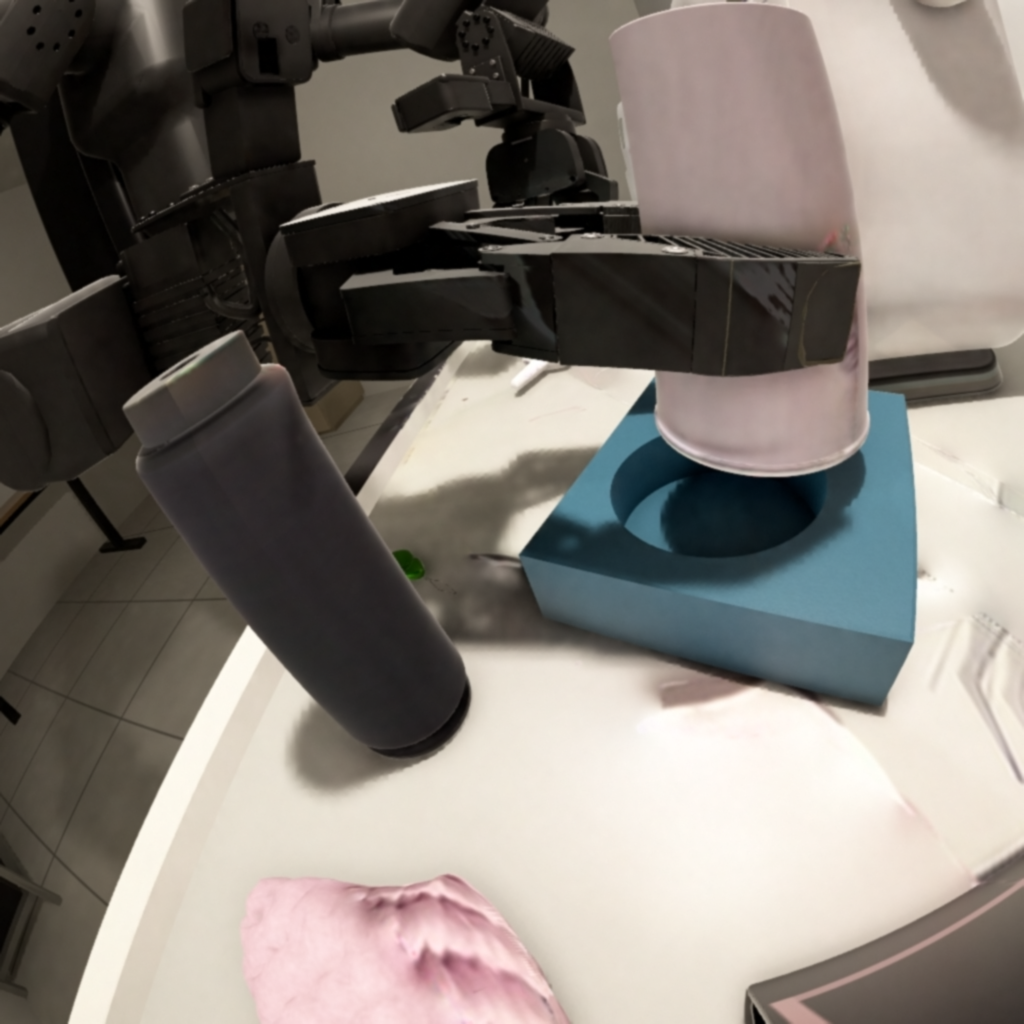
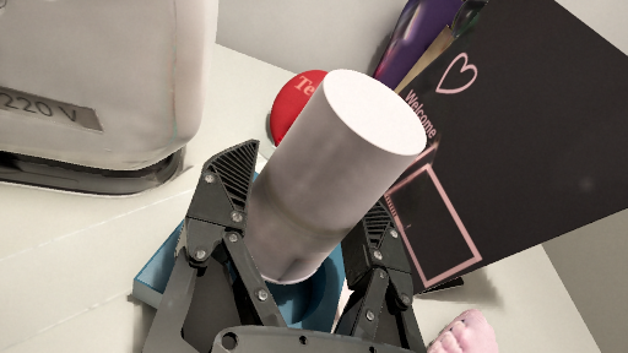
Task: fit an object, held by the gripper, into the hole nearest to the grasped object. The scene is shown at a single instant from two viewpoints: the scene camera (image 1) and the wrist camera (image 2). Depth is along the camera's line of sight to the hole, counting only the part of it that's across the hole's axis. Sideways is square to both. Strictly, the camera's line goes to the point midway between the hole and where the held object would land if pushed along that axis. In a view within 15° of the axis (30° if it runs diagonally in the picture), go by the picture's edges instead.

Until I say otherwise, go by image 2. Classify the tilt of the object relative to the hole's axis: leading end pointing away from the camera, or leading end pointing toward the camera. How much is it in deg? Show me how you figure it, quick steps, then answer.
If it were straight, the object would be seen about 34° from end-on
It's seen about 35° from end-on
Its back end leans 35 - 34 = 1° away from the camera, so its leading end points toward the camera
Final answer: toward, 1°
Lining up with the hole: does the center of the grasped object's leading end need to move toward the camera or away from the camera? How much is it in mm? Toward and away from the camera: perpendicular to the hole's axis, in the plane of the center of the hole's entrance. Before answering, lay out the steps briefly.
Image 2: leading end at [279, 233], hole at [280, 268]
Image 1: leading end at [762, 412], hole at [718, 478]
Let g be the gap along the axis, d the offset away from image 2's camera, and s the offset to the right in image 2
s ≈ -17.7 mm
In image 2 it looks 15.8 mm out along the axis: 0.49 g + 0.87 d + 0.07 s = 15.8
In image 1 it looks 21.0 mm out along the axis: 0.8 g - 0.31 d - 0.51 s = 21.0
Solving: g = 18.5 mm, d = 9.2 mm
Final answer: toward, 9.2 mm
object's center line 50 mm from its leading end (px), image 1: [755, 264]
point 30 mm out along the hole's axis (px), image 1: [712, 400]
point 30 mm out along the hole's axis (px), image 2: [296, 252]
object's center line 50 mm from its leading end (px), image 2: [308, 194]
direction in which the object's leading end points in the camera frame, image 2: [-0.44, 0.60, 0.67]
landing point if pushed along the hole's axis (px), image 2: [270, 244]
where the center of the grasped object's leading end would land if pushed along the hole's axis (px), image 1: [763, 458]
